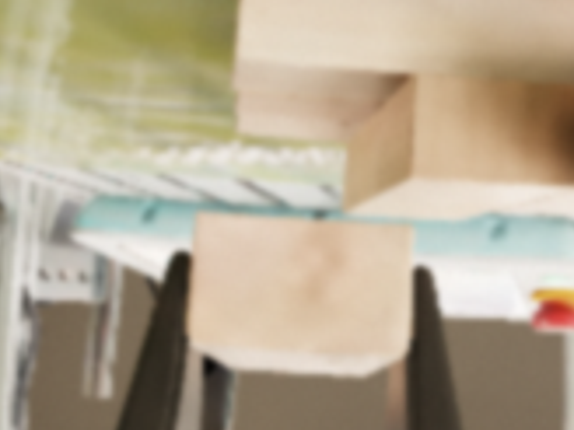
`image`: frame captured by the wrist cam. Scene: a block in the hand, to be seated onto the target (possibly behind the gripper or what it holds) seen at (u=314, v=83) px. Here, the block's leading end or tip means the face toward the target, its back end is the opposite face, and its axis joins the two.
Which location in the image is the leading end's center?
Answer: (302, 263)
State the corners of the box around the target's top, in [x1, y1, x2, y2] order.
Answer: [228, 57, 413, 103]
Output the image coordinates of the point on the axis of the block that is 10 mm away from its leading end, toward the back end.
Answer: (298, 331)
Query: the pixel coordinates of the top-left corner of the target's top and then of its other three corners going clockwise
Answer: (232, 57), (413, 74), (383, 103), (228, 90)
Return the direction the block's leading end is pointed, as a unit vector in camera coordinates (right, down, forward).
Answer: [0.05, -0.90, 0.42]
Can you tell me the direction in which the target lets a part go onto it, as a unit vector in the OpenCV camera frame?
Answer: [0.06, -0.95, 0.32]
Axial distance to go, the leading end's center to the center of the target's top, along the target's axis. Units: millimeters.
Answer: 26.9 mm
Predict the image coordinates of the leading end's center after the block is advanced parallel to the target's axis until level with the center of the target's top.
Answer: (314, 82)
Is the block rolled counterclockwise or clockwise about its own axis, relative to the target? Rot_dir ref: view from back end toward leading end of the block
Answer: counterclockwise
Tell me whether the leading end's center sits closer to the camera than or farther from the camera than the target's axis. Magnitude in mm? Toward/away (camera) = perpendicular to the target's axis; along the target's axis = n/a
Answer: Can't tell exactly from this view: somewhere between 3.0 mm closer and 9.0 mm farther. I'd look again from closer, or from another side.
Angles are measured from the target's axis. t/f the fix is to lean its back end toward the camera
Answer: false
